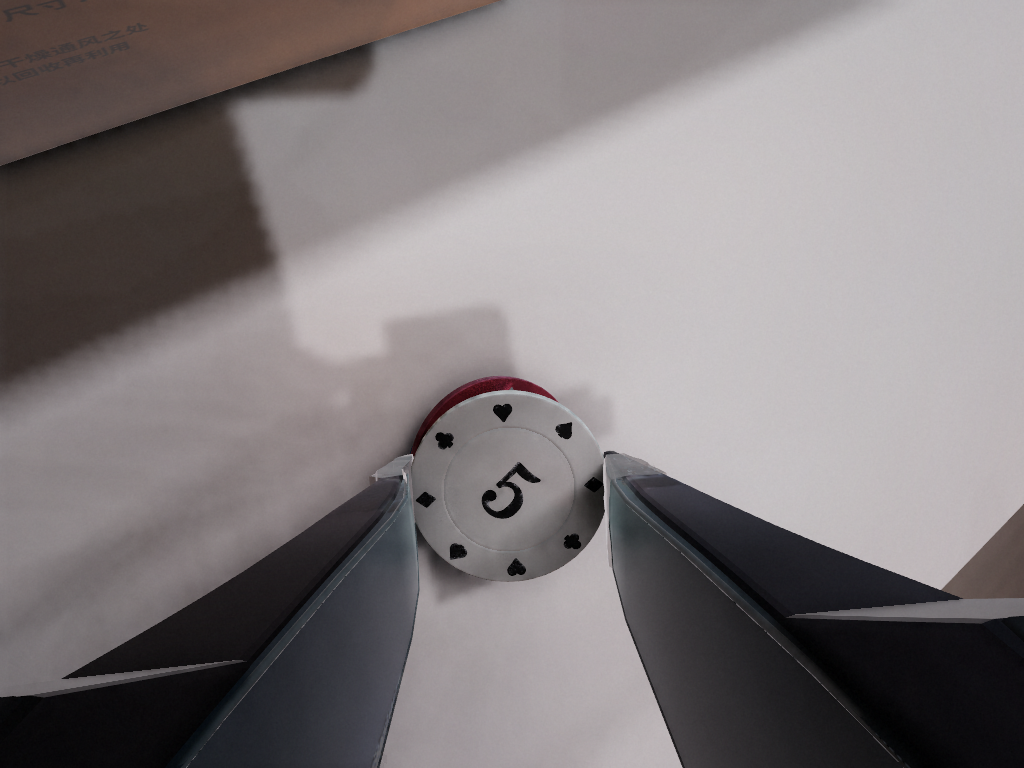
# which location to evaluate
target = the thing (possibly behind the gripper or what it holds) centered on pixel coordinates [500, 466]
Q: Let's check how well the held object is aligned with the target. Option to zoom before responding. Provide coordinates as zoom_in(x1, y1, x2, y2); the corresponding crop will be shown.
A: zoom_in(300, 280, 660, 640)
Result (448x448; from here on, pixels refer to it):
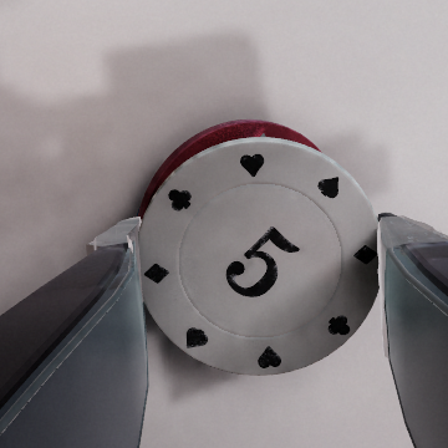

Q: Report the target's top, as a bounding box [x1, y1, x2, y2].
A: [139, 120, 344, 337]

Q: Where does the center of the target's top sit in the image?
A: (249, 231)

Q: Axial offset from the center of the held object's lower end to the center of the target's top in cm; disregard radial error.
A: 1.0 cm

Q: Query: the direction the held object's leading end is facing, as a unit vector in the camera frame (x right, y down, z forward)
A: [-0.02, -0.18, 0.98]

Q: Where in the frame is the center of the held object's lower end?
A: (259, 255)

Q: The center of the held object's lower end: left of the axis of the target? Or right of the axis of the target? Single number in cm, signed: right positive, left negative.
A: -0.2

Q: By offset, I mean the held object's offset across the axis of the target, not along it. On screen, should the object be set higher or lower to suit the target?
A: higher

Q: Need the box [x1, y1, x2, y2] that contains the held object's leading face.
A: [138, 136, 380, 366]

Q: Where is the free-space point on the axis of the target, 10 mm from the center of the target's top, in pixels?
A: (273, 249)

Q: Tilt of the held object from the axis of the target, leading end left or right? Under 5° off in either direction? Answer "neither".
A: right

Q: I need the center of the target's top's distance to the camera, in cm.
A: 11.7 cm

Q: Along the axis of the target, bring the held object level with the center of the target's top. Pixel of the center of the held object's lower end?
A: (236, 237)
